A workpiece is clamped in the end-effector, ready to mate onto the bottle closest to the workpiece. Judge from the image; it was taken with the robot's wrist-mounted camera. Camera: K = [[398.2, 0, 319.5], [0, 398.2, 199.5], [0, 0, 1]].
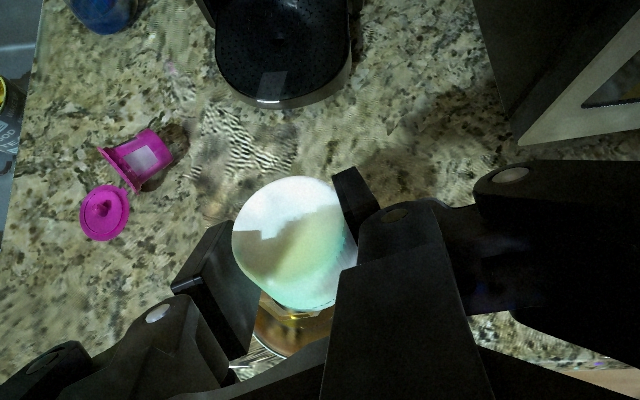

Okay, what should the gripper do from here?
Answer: Swing the workpiece's back end 8° right and 13° down in the image, pivoting on its leading end. Shift the workpiece 0.0079 m left and 0.0048 m down in the image. Then slide it straight on.

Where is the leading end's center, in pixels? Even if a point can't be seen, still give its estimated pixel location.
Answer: [312, 259]

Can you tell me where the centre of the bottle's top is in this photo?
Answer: [290, 278]

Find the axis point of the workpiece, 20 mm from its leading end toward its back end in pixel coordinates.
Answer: [293, 232]

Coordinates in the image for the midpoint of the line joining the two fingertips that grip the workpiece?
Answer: [297, 224]

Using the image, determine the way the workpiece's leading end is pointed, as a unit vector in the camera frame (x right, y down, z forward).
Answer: [0.22, 0.48, 0.85]

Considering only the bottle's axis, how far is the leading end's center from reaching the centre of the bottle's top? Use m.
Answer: Unclear when looking along the axis: roughly 0.0040 to 0.0180 m. A side view would help.

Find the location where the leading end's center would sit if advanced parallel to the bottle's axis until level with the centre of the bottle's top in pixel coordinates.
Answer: [315, 263]

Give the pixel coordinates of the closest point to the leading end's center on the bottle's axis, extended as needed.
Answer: [285, 276]
